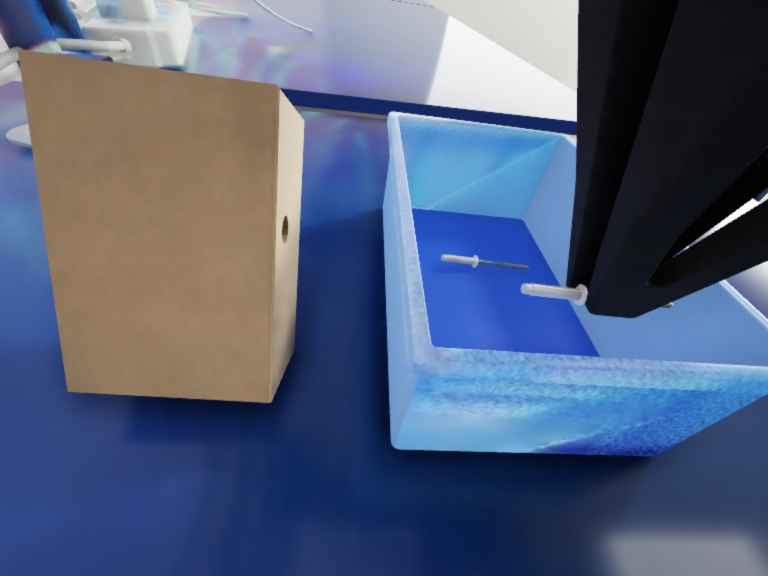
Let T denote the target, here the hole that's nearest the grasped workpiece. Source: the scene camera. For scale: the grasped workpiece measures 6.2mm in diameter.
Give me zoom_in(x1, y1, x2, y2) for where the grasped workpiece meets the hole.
zoom_in(200, 60, 630, 490)
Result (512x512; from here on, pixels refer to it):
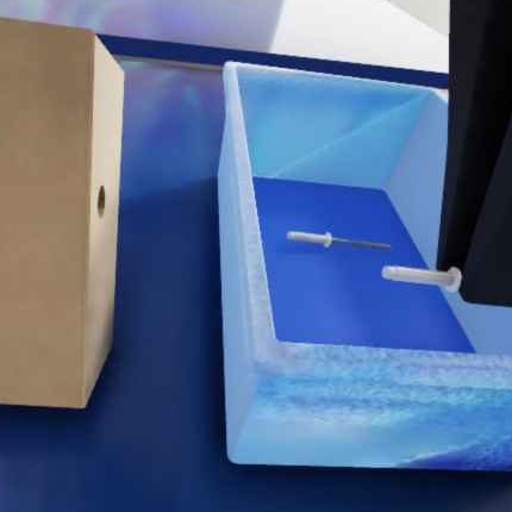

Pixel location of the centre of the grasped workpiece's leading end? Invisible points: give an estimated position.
[382, 271]

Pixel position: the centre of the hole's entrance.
[101, 202]

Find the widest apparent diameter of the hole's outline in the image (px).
34 px

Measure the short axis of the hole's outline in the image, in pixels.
7 px

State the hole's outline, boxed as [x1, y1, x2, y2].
[97, 185, 105, 219]

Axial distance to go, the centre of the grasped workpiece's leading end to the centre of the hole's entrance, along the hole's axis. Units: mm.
65.9 mm

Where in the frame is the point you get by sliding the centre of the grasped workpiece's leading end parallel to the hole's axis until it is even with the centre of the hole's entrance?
[96, 245]

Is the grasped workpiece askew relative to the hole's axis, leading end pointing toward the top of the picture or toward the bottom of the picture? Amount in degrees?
Up, 1°

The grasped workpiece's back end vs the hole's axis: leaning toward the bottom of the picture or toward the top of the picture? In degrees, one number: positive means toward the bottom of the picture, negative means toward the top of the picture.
1

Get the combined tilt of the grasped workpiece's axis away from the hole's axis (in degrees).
1°
